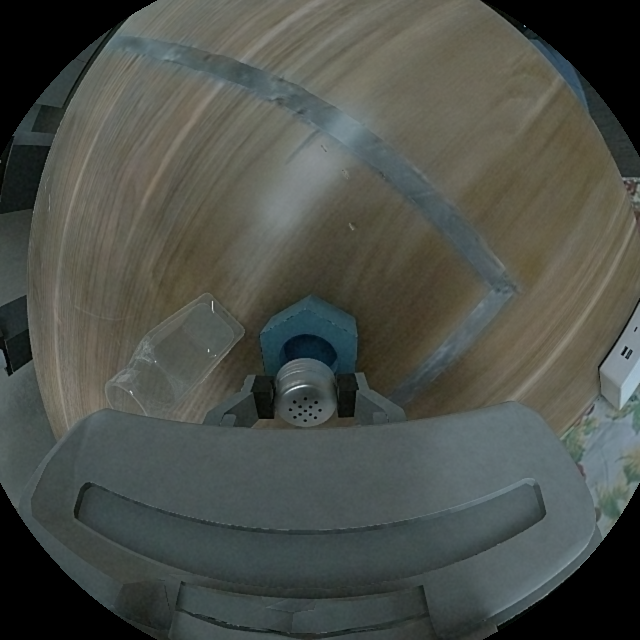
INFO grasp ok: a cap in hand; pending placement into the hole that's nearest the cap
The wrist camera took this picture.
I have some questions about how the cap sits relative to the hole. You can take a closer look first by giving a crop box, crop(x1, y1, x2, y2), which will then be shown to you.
crop(250, 300, 380, 430)
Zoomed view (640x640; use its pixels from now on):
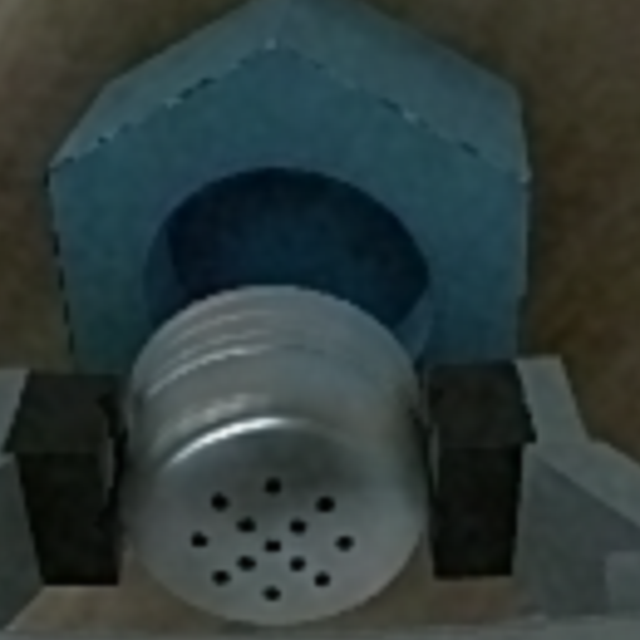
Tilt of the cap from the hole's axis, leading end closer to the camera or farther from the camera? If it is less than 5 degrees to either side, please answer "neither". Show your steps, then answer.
Leading end at (274, 412)
20 mm back along its center line: (272, 529)
If it were straight, that would be at (248, 530)
The difference has a component of 5.0 px closer to the camera
At about 7.35 px/mm, that's 5.0 / 7.35 = 0.7 mm
Its tail end leans asin(0.7 / 20) = 2° that way, so its leading end points farther from the camera
=> neither
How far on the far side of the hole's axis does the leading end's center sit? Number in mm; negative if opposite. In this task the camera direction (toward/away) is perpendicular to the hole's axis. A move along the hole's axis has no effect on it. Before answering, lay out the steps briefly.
Leading end at (274, 412), hole at (286, 300)
Gap along the axis ≈ 10.1 mm
Pushed straight in, it lands at (285, 362)
Its miss has a component of 60.4 px farther from the camera
Scale that way ≈ 7.11 px/mm
Offset = 60.4 / 7.11 = 8.5 mm
=> 8.5
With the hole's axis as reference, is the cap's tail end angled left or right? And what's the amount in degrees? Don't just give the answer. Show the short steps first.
Leading end at (274, 412)
20 mm back along its center line: (272, 529)
If it were straight, that would be at (248, 530)
The difference has a component of 23.4 px right
At about 10.22 px/mm, that's 23.4 / 10.22 = 2.3 mm
Its tail end leans asin(2.3 / 20) = 7° that way, so its leading end points left
=> right, 7 degrees
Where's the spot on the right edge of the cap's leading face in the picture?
(416, 433)
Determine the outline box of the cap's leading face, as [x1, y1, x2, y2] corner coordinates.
[129, 286, 420, 521]
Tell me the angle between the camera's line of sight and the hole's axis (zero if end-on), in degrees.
32 degrees
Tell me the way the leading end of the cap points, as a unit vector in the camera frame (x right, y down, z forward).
[-0.04, -0.36, 0.93]
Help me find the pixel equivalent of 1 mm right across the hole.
8.7
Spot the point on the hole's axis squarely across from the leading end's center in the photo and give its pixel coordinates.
(275, 348)
